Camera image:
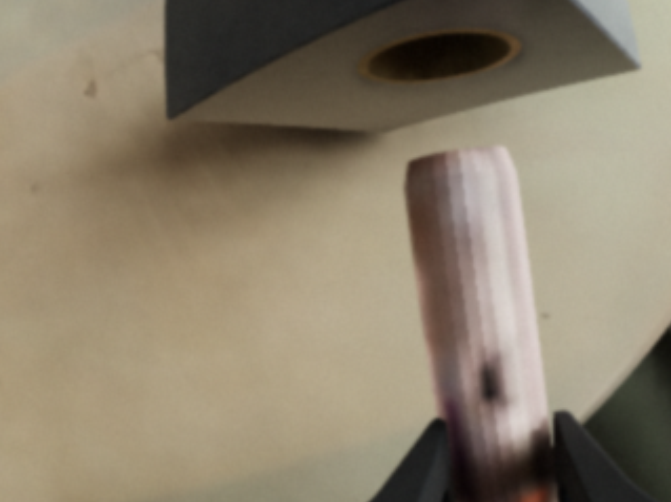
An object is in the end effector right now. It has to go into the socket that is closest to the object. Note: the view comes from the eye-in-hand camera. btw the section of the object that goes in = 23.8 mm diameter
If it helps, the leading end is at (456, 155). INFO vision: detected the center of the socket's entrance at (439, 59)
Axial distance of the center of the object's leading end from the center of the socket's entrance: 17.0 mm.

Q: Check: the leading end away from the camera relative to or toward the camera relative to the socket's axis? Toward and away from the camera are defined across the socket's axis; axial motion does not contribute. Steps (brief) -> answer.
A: Leading end at (456, 155), socket at (439, 59)
Gap along the axis ≈ 17.0 mm
Pushed straight in, it lands at (444, 77)
Its miss has a component of 18.6 px away from the camera
Scale that way ≈ 1.41 px/mm
Offset = 18.6 / 1.41 = 13.2 mm
Answer: Away

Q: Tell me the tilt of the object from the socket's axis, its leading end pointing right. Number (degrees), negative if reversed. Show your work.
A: Leading end at (456, 155)
50 mm back along its center line: (493, 390)
If it were straight, that would be at (493, 389)
The difference has a component of 0.3 px left
At about 4.68 px/mm, that's 0.3 / 4.68 = 0.1 mm
Its rear end leans asin(0.1 / 50) = 0° that way
Answer: 0

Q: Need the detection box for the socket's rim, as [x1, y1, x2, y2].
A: [367, 32, 511, 80]

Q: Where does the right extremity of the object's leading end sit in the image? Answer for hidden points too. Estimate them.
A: (507, 148)
